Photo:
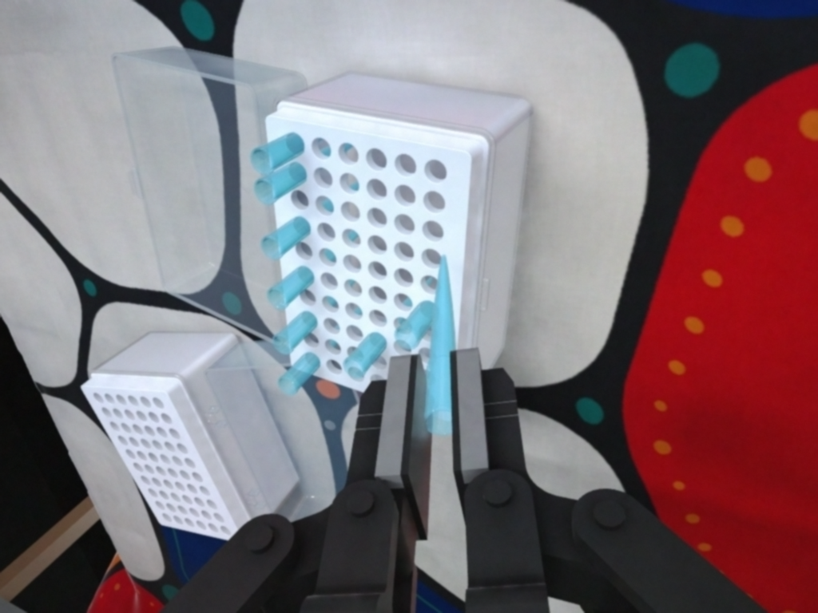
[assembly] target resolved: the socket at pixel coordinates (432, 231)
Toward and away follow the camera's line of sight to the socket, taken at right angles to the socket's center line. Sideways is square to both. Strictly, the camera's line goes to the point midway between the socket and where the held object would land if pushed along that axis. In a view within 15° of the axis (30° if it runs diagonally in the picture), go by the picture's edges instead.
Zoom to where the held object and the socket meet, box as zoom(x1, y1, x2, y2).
zoom(380, 180, 550, 350)
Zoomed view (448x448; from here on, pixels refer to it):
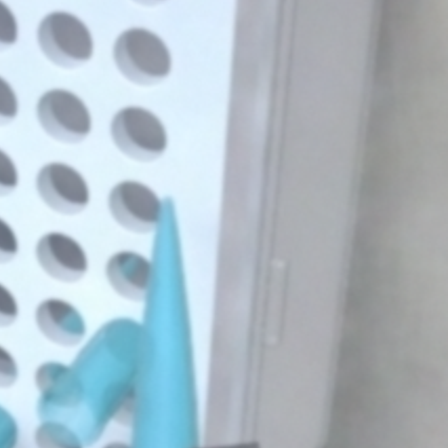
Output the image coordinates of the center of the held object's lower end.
(167, 200)
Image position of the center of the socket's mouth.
(138, 136)
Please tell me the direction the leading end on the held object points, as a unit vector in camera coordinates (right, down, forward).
[0.05, -0.61, 0.79]
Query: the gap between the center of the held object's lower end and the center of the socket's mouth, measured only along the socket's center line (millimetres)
9.2 mm
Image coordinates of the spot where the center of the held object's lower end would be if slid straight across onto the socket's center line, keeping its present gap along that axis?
(107, 166)
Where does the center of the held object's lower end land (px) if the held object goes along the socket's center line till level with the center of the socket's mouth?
(196, 169)
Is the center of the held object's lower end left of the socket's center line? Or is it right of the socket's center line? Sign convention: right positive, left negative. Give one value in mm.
+8.1
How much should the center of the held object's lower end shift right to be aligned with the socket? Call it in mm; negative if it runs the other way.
-8.1
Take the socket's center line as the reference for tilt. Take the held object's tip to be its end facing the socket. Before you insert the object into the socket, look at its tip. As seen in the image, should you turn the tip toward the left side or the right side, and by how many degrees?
The right side, 21 degrees
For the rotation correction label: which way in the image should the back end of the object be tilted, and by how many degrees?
Left, 21°
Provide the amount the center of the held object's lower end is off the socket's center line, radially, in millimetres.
8.5 mm
